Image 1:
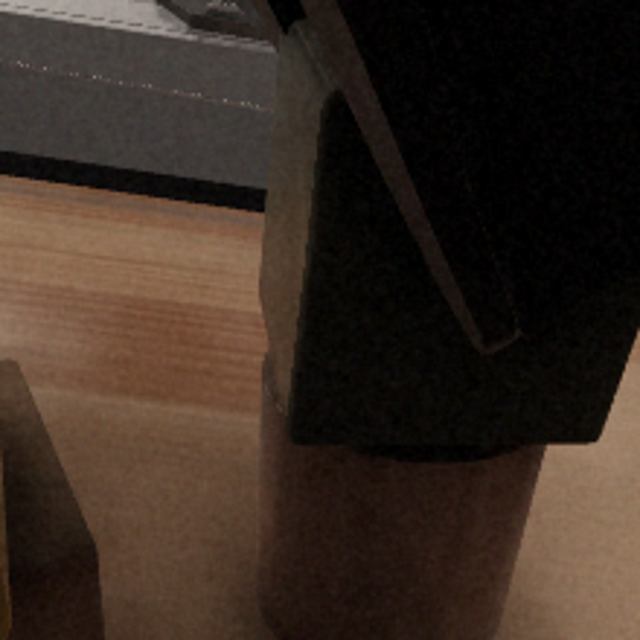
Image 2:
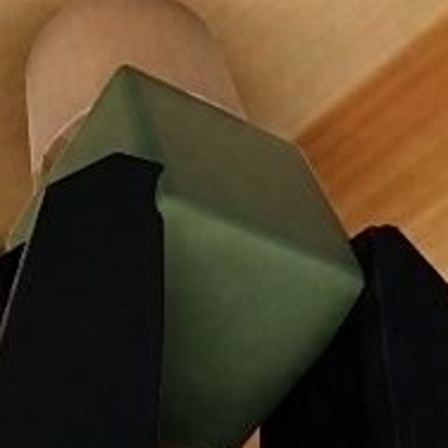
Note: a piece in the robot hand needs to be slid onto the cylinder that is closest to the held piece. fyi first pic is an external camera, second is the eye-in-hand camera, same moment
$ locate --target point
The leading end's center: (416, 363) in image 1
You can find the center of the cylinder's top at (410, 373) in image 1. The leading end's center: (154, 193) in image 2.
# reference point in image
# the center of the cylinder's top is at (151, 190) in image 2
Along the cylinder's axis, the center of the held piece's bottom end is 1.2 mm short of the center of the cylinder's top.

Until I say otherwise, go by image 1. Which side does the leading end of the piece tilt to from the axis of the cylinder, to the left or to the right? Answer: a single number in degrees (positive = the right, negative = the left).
-2

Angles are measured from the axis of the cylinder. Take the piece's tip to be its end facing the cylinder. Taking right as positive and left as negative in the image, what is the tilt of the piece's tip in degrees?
-2°

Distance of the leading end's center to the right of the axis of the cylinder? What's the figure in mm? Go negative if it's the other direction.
0.4

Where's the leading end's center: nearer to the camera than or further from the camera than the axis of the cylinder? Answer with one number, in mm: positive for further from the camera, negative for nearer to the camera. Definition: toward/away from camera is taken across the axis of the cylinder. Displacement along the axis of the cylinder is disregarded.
0.1

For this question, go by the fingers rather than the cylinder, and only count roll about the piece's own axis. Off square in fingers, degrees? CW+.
+10°

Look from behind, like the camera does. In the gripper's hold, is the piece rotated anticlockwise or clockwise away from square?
It's rotated clockwise by 10 degrees.
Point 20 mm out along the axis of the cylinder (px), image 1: (441, 171)
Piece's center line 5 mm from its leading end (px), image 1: (425, 317)
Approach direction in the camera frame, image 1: [-0.13, 0.83, 0.54]
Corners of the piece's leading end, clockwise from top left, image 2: (122, 56), (304, 146), (182, 308), (0, 241)
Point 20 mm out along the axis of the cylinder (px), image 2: (176, 295)
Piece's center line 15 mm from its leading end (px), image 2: (177, 269)
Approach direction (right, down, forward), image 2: [-0.21, -0.54, 0.81]
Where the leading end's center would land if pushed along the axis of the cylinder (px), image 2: (153, 187)
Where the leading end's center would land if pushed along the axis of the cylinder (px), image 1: (414, 374)
